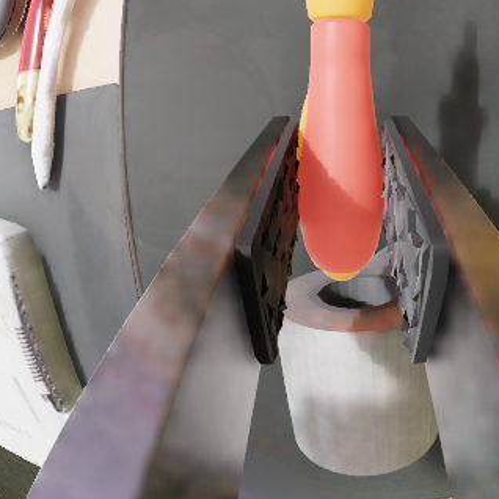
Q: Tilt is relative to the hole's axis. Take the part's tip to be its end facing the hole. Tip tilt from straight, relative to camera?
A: 10° away from the camera.

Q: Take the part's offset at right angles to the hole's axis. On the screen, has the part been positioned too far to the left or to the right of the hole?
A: It has been positioned too far to the left.

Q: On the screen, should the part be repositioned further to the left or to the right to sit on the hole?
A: It should be repositioned further to the right.

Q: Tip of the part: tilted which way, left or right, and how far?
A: 3° to the left

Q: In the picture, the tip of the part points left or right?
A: left

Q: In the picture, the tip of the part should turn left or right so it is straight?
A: right

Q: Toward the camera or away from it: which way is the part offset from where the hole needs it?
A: Toward
